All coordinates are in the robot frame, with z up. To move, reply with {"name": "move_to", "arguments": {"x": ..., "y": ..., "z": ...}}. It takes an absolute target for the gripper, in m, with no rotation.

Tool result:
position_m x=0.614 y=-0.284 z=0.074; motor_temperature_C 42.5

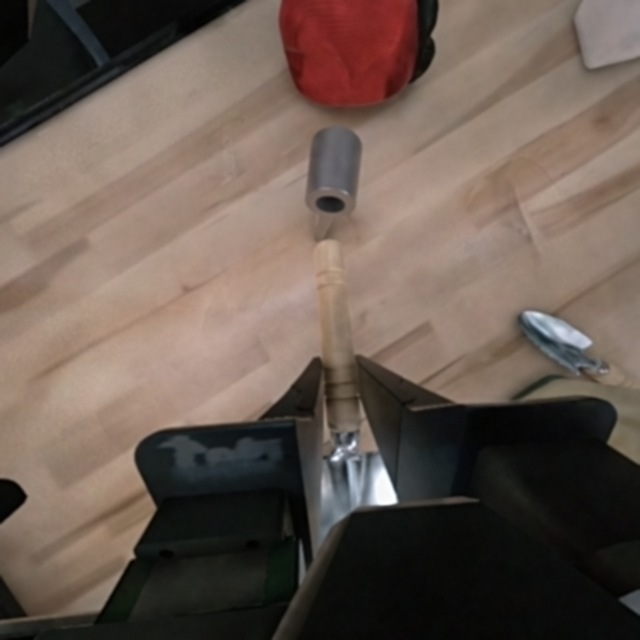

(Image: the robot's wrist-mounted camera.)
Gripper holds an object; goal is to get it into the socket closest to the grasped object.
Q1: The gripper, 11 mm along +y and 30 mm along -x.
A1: {"name": "move_to", "arguments": {"x": 0.584, "y": -0.273, "z": 0.074}}
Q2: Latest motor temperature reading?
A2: 42.5 C
